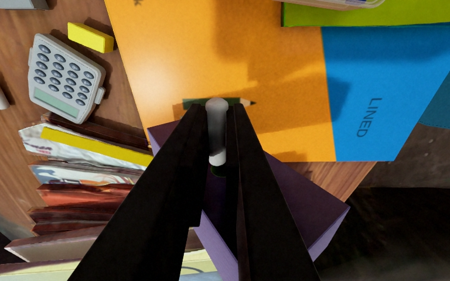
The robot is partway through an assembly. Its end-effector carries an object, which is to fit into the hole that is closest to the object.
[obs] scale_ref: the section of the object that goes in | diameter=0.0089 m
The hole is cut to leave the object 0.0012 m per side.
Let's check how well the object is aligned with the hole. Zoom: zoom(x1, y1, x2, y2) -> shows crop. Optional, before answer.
zoom(170, 90, 270, 190)
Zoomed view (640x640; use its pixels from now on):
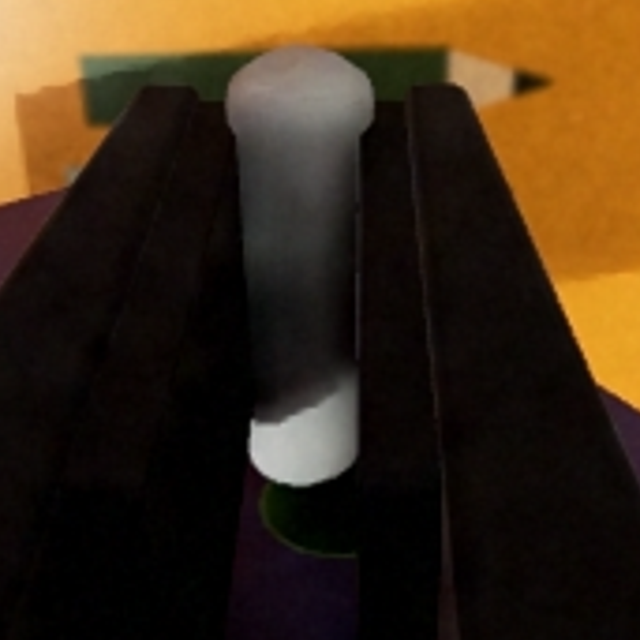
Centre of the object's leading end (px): (303, 461)
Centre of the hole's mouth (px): (339, 501)
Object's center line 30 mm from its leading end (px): (301, 92)
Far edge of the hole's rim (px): (337, 454)
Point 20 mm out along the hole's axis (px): (338, 276)
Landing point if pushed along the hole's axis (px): (304, 489)
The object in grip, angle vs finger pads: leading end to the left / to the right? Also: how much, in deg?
Left, 1°
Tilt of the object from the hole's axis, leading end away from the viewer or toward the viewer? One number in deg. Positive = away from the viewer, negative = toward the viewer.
1
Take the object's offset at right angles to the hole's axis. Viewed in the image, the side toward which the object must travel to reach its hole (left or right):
Right
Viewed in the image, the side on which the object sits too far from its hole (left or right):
Left
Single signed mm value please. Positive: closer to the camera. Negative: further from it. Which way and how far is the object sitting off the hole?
-1.5
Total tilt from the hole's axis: 2°
